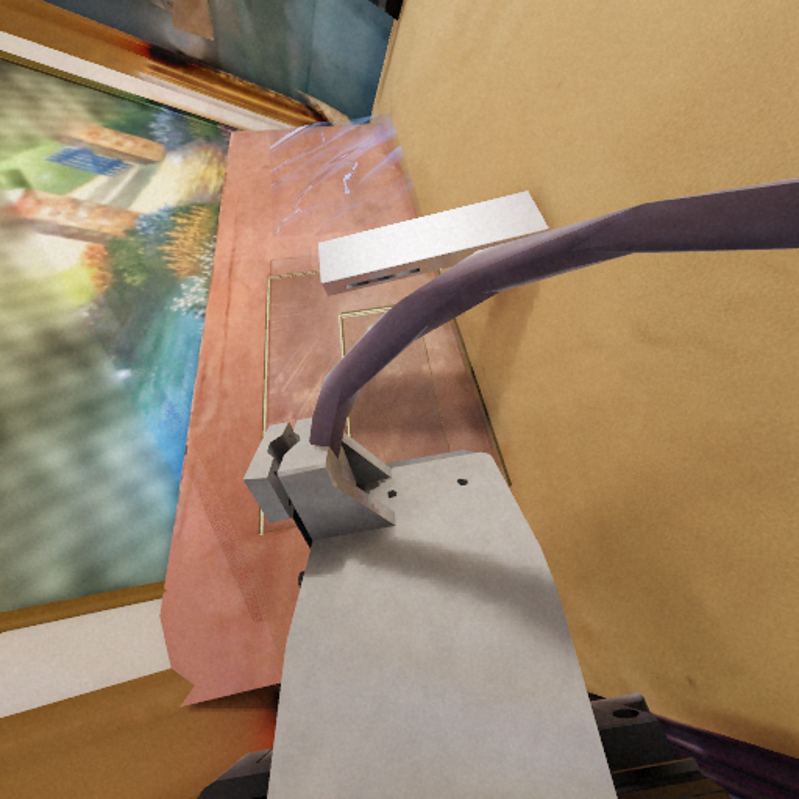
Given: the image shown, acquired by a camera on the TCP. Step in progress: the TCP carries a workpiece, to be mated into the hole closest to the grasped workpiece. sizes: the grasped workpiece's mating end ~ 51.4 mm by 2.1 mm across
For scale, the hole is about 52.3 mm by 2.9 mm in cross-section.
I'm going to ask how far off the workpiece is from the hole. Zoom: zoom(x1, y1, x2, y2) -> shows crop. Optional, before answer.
zoom(150, 190, 480, 520)
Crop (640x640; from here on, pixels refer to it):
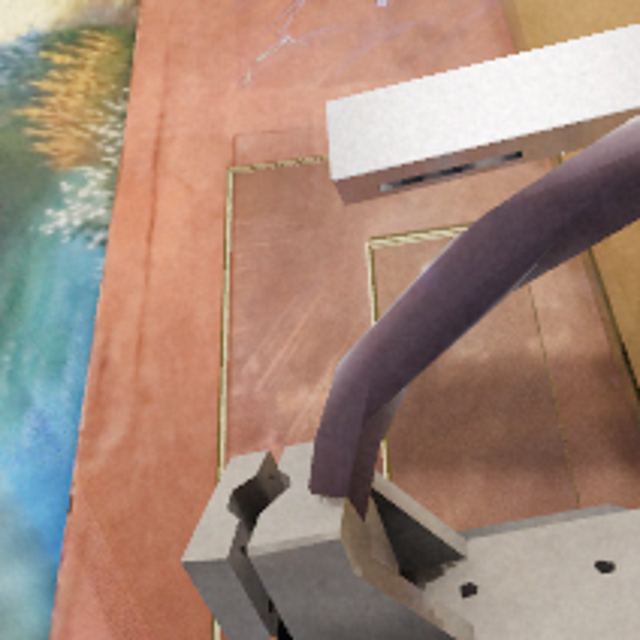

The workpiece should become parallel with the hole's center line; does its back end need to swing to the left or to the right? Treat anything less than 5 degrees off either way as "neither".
neither

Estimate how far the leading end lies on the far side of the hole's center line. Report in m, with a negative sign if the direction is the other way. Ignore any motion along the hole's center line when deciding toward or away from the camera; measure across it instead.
0.0018

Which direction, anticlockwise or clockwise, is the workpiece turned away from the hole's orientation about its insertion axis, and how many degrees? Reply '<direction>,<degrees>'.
clockwise,4

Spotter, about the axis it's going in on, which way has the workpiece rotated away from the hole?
Clockwise
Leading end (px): x=440, y=227
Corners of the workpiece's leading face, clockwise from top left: x=367, y=237, x=513, y=212, x=513, y=217, x=369, y=241
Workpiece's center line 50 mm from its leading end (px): x=460, y=357
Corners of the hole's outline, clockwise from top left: x=378, y=185, x=522, y=150, x=522, y=157, x=380, y=191
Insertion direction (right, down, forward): [-0.16, -0.90, 0.40]
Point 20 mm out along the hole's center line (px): x=458, y=214
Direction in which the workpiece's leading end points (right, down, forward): [-0.15, -0.92, 0.37]
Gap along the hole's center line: 0.0224 m
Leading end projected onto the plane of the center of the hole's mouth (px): x=432, y=178
